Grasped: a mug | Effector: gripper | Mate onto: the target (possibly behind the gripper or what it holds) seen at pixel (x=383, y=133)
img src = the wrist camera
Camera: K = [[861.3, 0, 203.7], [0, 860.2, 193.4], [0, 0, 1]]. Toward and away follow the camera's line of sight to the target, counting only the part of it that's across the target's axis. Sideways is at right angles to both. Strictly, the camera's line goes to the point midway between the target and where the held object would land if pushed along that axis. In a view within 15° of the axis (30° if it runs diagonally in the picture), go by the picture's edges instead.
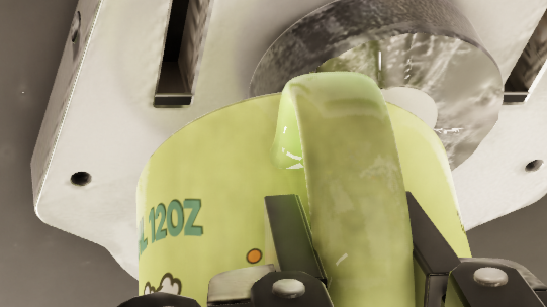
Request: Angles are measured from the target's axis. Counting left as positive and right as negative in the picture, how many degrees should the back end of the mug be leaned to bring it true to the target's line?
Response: -9°
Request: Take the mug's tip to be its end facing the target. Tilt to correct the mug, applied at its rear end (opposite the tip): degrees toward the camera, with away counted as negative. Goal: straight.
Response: 2°
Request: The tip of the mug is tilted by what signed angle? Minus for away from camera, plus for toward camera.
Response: +2°
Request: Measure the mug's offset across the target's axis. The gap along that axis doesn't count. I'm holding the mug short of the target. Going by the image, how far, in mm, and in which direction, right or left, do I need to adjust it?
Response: 30 mm, right
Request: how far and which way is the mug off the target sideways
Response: 30 mm left
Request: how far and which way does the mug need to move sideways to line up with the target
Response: 30 mm right
